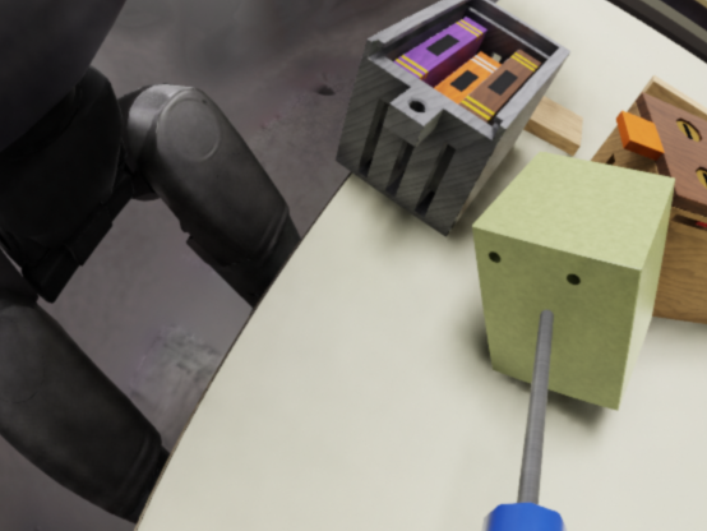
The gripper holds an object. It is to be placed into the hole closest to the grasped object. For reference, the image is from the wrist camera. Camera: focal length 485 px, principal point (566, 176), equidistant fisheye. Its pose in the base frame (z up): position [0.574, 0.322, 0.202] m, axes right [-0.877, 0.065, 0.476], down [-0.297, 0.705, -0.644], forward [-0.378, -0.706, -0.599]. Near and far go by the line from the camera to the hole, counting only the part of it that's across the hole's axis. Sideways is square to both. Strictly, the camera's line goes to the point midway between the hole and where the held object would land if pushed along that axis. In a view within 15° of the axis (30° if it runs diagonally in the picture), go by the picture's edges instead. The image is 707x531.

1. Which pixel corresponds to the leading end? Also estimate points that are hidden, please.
(547, 312)
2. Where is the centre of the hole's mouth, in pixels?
(573, 279)
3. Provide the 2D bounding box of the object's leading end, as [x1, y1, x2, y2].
[540, 307, 553, 317]
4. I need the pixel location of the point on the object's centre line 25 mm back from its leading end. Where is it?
(542, 361)
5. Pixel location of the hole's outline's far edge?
(571, 283)
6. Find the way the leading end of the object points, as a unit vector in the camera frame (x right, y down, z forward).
[0.02, -0.30, 0.95]
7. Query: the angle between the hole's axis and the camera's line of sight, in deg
46.7°
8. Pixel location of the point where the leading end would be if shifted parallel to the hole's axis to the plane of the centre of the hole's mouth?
(565, 281)
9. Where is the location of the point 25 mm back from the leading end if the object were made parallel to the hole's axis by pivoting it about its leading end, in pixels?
(513, 370)
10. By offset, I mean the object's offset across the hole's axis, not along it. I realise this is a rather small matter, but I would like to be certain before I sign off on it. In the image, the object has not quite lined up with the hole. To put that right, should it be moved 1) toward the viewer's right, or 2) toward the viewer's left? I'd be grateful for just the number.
1
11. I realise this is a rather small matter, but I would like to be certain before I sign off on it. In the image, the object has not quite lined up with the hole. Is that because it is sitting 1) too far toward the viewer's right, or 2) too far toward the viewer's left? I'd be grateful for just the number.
2
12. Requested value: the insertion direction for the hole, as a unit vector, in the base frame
[-0.48, -0.88, 0.00]
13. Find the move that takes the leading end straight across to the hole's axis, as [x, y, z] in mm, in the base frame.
[-1.5, 0.8, 3.2]
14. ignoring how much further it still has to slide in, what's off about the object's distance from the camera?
it's too far
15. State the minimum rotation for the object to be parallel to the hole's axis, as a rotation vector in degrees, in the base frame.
[-19, 10, -10]
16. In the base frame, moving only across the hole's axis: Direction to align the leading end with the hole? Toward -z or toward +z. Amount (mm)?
+z, 3.2 mm
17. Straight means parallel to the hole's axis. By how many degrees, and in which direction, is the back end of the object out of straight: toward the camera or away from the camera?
20.0°, toward the camera
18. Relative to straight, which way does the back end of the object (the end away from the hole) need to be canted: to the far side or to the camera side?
Far side
